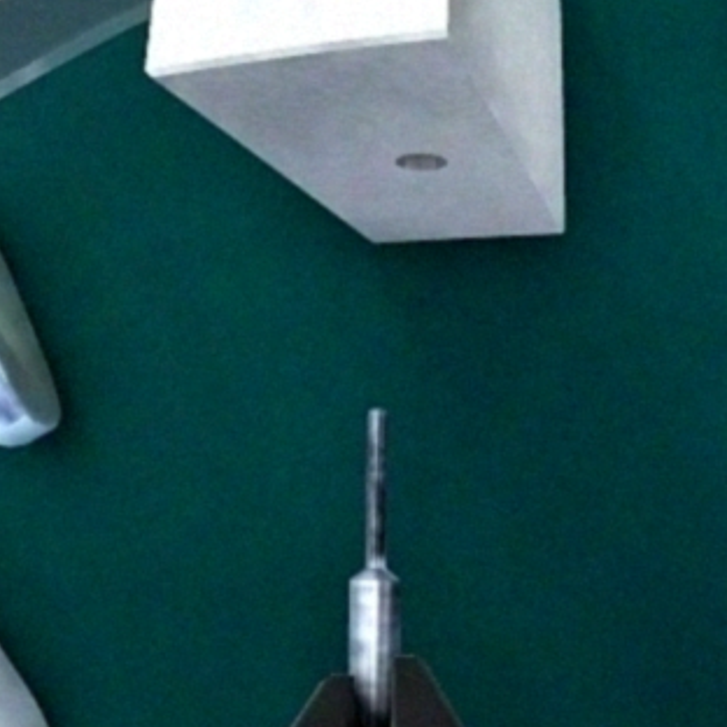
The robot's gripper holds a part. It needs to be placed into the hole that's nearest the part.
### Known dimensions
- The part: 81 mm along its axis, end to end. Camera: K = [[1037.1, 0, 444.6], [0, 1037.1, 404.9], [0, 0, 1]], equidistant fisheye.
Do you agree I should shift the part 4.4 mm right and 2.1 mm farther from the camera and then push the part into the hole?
Yes. It's already straight, so go ahead.
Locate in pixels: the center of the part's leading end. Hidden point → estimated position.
(377, 408)
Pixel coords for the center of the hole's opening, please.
(421, 162)
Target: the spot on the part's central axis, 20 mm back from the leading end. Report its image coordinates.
(375, 588)
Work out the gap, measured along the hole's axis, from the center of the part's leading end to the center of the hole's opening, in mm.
29.7
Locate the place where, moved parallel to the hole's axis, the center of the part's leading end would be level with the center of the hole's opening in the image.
(384, 155)
